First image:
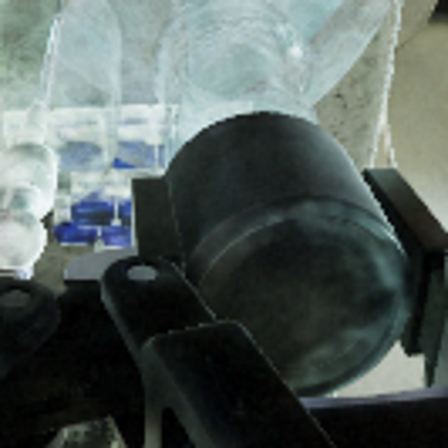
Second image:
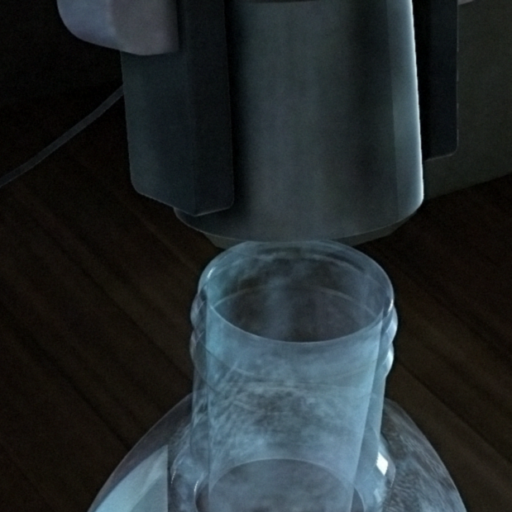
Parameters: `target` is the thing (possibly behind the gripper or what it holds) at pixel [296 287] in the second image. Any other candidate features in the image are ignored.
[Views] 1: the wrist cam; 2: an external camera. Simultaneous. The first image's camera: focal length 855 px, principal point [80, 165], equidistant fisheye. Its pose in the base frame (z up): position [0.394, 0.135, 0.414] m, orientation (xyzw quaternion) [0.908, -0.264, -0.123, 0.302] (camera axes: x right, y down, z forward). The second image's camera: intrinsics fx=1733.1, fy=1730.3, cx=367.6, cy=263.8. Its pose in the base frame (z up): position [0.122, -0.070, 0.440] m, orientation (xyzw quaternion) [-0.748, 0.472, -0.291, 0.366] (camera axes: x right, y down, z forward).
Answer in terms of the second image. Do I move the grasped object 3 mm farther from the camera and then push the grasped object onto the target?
No. That move goes the wrong way. Swing the grasped object's rear end 7° right and 15° closer to the camera, pivoting on its leading end. Shift the grasped object 3 mm closer to the camera. Then push it straight on.
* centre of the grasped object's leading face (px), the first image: [259, 205]
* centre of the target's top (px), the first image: [246, 170]
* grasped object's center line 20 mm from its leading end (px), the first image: [276, 249]
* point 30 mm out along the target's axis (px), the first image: [259, 264]
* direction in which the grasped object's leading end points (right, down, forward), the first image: [0.02, -0.37, 0.93]
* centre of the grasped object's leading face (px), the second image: [299, 203]
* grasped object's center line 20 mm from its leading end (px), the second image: [293, 91]
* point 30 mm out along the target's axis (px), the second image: [309, 140]
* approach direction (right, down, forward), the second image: [-0.09, 0.82, 0.56]
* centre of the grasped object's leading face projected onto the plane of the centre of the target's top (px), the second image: [293, 277]
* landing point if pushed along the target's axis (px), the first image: [252, 159]
